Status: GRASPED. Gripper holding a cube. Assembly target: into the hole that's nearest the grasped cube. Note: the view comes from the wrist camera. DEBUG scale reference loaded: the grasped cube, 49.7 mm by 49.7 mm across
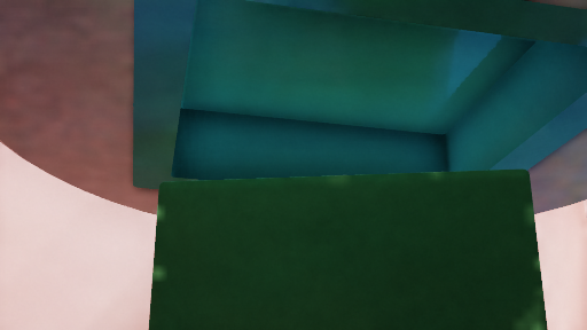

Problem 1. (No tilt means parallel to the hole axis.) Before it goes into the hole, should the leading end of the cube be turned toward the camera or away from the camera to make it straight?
away
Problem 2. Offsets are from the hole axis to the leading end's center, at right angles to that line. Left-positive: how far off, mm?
2.5 mm
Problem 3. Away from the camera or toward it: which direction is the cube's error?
Away from the camera.
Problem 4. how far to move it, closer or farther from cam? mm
closer, 21.5 mm
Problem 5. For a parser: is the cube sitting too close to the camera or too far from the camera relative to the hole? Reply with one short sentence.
It is too far from the camera.
